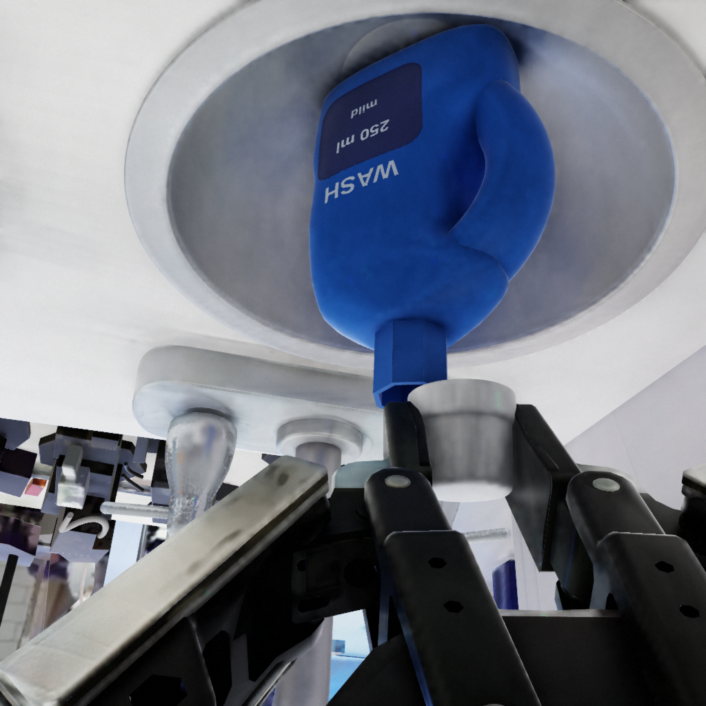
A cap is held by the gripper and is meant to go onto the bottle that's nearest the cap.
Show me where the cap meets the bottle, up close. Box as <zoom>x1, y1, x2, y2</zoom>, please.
<zoom>300, 140, 640, 480</zoom>
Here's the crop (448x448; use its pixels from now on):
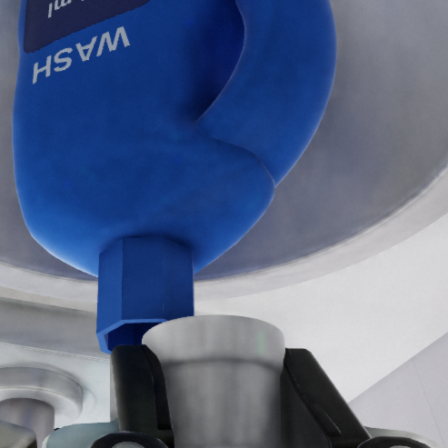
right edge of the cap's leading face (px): (284, 338)
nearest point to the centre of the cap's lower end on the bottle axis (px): (146, 369)
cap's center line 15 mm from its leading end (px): (215, 420)
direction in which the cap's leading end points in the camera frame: [0.03, -0.92, 0.39]
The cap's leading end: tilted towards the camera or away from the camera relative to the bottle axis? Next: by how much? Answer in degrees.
towards, 7°
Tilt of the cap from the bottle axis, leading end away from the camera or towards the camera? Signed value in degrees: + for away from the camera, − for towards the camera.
-7
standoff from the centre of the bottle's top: 5.9 mm
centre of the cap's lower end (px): (212, 338)
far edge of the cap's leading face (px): (210, 361)
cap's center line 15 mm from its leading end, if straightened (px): (215, 416)
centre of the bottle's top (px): (146, 341)
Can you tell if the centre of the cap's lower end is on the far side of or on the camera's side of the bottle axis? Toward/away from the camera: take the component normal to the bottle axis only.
camera's side
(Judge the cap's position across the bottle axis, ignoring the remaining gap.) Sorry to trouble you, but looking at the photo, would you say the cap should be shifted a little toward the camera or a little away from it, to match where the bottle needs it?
away
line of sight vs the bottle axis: 63°
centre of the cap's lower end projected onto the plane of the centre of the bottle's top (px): (211, 310)
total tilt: 7°
